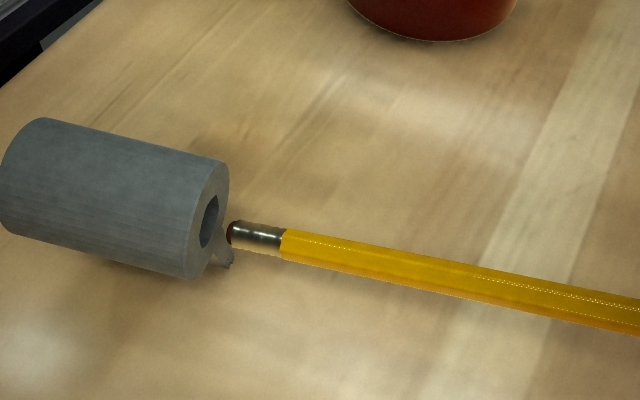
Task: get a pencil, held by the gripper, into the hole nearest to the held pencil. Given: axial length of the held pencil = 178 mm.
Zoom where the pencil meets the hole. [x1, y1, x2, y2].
[130, 140, 320, 330]
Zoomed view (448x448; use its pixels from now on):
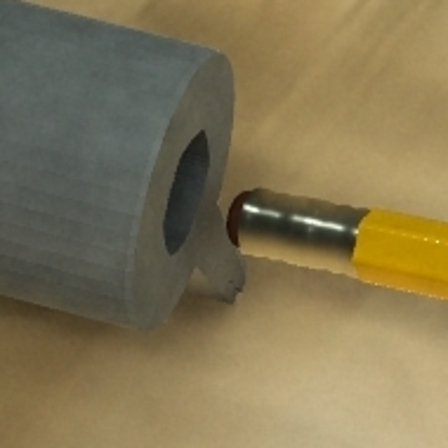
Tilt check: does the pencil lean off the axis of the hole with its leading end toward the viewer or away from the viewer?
Away
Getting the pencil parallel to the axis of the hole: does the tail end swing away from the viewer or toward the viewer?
Away
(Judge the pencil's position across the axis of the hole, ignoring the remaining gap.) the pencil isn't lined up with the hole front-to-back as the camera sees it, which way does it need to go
forward, toward the camera
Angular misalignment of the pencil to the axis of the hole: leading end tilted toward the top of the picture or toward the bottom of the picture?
Down
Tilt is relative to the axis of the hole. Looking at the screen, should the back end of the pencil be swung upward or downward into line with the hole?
downward
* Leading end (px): (237, 217)
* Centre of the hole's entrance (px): (187, 191)
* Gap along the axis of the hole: 4.0 mm
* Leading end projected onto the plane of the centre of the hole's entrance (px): (201, 208)
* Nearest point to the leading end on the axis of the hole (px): (225, 201)
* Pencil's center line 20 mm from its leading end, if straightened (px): (417, 263)
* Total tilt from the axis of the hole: 13°
